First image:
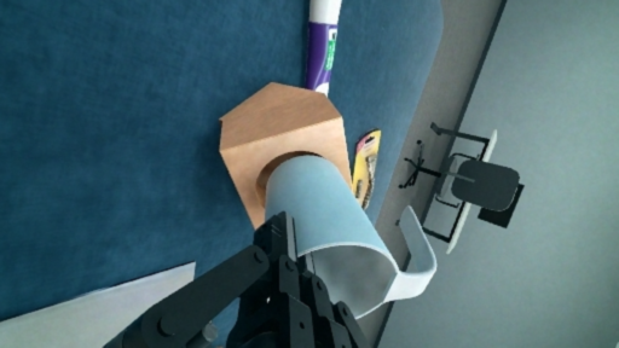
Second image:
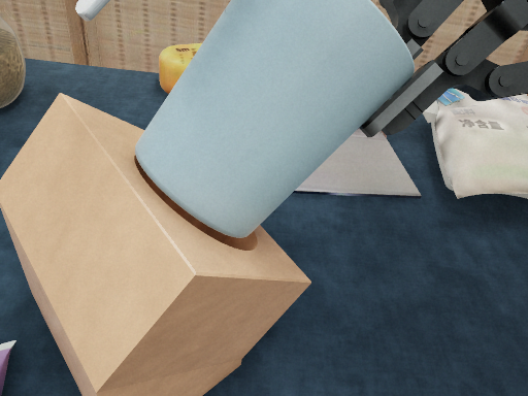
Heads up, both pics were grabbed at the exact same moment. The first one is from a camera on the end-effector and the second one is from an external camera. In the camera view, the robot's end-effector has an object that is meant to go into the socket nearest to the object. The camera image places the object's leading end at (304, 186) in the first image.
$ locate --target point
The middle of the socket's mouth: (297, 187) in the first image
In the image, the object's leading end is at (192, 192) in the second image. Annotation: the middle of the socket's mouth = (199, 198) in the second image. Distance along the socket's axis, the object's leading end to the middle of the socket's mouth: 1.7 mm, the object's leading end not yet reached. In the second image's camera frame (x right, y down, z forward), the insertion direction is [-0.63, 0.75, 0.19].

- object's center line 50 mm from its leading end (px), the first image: (314, 228)
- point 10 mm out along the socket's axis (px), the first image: (299, 193)
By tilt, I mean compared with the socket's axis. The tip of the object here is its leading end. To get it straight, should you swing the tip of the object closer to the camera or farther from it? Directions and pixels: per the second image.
farther
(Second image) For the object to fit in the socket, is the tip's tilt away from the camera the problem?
No
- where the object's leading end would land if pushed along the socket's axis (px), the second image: (190, 194)
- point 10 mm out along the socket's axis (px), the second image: (212, 182)
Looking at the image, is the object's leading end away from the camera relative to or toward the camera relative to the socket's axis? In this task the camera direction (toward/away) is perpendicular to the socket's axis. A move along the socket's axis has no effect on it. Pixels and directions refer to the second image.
toward
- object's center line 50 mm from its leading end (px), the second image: (262, 107)
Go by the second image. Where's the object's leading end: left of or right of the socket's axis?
left
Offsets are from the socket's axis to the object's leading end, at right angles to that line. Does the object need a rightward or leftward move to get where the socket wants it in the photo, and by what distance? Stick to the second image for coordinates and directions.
Rightward, 4.3 mm
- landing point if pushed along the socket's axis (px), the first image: (304, 185)
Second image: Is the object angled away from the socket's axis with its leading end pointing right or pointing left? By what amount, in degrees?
left, 1°
